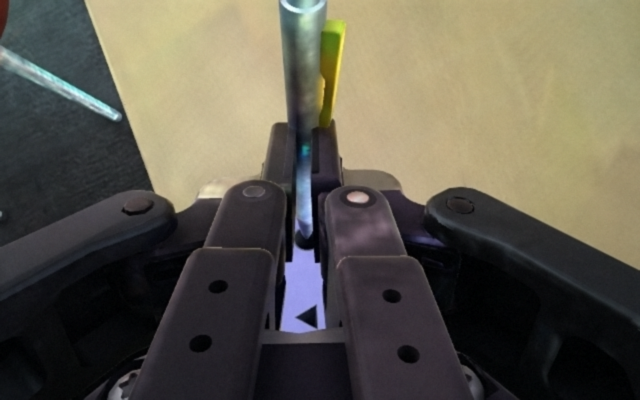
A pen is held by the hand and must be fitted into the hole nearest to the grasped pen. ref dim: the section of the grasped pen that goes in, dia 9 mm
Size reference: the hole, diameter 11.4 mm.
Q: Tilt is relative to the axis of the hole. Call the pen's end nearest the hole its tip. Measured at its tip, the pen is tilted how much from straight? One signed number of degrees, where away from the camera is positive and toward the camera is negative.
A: +8°
